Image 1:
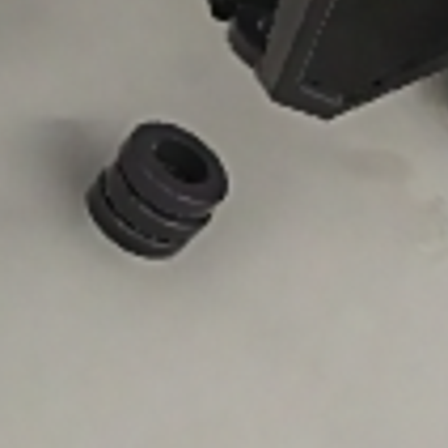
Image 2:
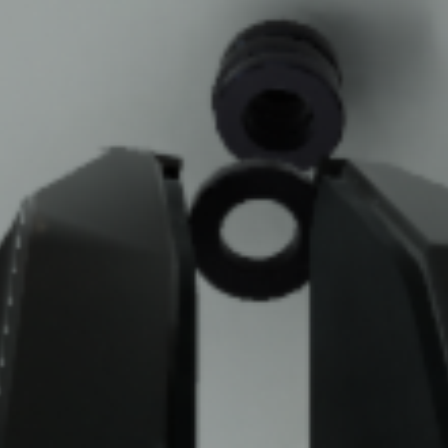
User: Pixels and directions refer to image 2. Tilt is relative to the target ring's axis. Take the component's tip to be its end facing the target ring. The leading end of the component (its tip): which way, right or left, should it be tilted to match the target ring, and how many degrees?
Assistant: Right, 6°
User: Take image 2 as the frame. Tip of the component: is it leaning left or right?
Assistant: Left.
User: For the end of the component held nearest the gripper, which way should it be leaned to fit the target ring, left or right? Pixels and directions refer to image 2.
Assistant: left
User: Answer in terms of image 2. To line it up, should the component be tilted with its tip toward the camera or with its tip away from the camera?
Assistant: Tilt it 12° with its tip toward the camera.
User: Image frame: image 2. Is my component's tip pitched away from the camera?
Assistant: Yes.
